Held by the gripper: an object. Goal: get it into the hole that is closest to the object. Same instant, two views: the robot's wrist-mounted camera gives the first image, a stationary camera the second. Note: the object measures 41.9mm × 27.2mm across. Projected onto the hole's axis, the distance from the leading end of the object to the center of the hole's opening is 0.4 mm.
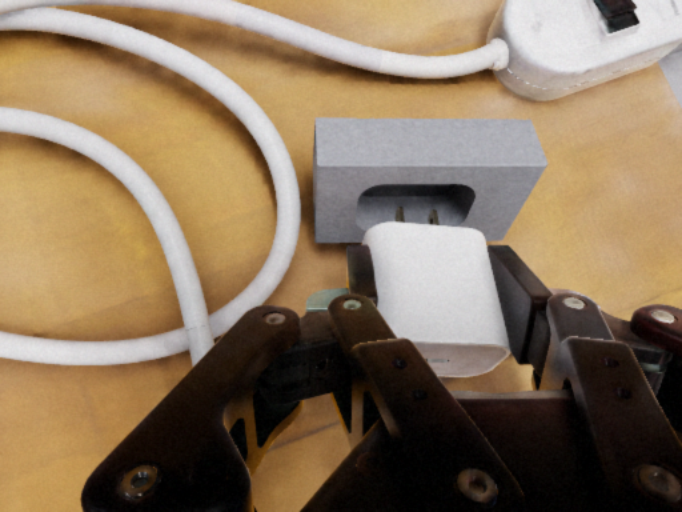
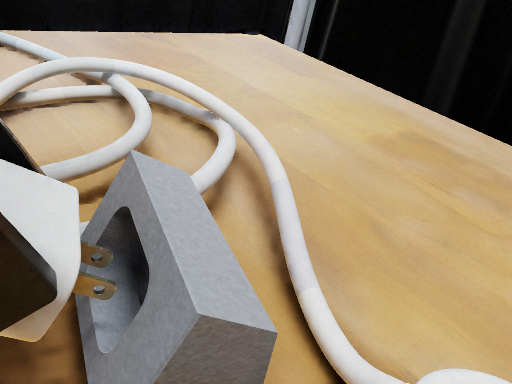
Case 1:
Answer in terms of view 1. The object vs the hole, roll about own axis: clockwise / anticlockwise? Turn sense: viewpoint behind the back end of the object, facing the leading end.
Clockwise
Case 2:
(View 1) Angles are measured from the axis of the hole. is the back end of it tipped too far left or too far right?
left
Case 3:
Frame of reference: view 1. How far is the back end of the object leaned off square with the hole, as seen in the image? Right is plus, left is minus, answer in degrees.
-2°
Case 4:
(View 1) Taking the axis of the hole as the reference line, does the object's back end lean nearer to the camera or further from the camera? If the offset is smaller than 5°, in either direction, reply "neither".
neither
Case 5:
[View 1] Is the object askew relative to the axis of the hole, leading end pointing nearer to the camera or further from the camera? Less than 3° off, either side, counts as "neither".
neither
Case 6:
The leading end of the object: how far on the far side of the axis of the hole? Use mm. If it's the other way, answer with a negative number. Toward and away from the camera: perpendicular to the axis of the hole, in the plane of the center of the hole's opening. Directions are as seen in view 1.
0.6
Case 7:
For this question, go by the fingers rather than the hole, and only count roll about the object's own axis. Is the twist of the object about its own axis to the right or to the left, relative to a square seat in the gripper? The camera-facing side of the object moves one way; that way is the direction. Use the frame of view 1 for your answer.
Right
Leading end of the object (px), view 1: (415, 211)
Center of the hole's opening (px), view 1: (414, 209)
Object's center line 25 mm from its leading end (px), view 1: (423, 268)
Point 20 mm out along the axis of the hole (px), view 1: (422, 255)
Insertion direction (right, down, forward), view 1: [-0.06, -0.84, 0.54]
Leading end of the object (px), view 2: (112, 276)
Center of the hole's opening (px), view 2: (114, 274)
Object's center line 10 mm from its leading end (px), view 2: (78, 265)
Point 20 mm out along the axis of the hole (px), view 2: (43, 255)
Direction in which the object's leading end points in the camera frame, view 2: [0.76, 0.36, 0.54]
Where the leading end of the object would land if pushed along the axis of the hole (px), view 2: (113, 276)
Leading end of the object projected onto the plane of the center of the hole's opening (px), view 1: (415, 210)
